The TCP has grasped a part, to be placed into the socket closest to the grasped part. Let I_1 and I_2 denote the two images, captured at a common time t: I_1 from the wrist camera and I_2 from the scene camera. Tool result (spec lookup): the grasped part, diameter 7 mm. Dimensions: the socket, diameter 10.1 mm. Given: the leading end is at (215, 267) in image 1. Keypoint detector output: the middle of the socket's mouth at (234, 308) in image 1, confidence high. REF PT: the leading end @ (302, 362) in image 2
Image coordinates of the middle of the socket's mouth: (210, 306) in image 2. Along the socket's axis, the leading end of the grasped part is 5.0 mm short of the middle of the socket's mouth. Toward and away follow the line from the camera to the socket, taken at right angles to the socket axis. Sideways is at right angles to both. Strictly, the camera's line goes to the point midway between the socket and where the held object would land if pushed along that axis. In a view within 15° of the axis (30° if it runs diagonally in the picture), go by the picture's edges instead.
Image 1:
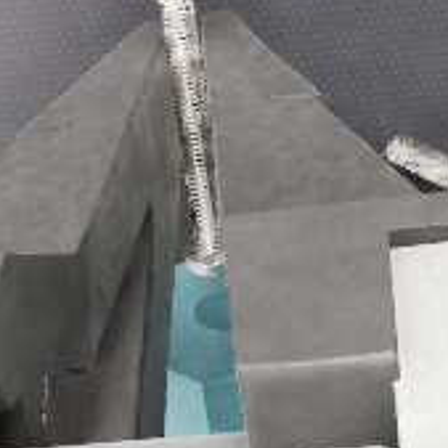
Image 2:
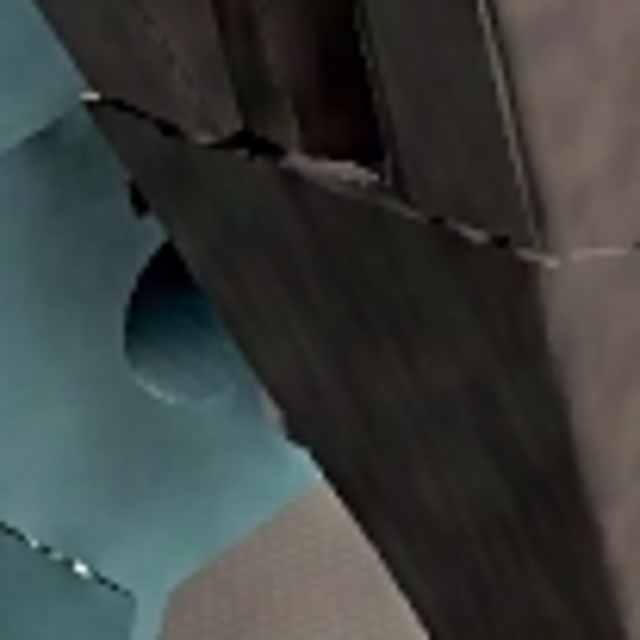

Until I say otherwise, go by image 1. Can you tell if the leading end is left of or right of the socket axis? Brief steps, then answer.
Leading end at (215, 267), socket at (234, 308)
Gap along the axis ≈ 5.0 mm
Pushed straight in, it lands at (221, 303)
Its miss has a component of 12.6 px left
Scale that way ≈ 8.26 px/mm
Offset = 12.6 / 8.26 = 1.5 mm
Answer: left
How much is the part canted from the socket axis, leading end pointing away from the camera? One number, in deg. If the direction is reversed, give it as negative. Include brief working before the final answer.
If it were straight, the part would be seen about 61° from end-on
It's seen about 58° from end-on
Its rear end leans 61 - 58 = 3° towards the camera, so its leading end points away from the camera
Answer: 3
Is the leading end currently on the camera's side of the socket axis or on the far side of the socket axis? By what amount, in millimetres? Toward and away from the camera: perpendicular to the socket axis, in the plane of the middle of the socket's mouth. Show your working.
Image 1: leading end at (215, 267), socket at (234, 308)
Image 2: leading end at (302, 362), socket at (210, 306)
Let g be the gap along the axis, d the offset away from image 1's camera, and s the offset to the right in image 1
s ≈ -1.5 mm
In image 1 it looks 5.1 mm out along the axis: 0.86 g + 0.51 d = 5.1
In image 2 it looks -0.1 mm across the axis (down is positive): 0.69 d + 0.72 s = -0.1
Solving: g = 5.1 mm, d = 1.4 mm
Answer: 1.4 mm to the far side
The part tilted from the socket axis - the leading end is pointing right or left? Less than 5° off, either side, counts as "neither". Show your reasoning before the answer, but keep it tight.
Leading end at (215, 267)
30 mm back along its center line: (182, 44)
If it were straight, that would be at (180, 39)
The difference has a component of 1.0 px right
At about 8.79 px/mm, that's 1.0 / 8.79 = 0.1 mm
Its rear end leans asin(0.1 / 30) = 0° that way
Answer: neither
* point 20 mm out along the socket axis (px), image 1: (212, 160)
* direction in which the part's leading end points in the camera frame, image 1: [0.12, 0.90, 0.41]
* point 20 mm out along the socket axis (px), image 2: (491, 482)
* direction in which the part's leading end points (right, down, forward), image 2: [-0.60, -0.33, 0.73]
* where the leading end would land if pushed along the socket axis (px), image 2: (237, 322)
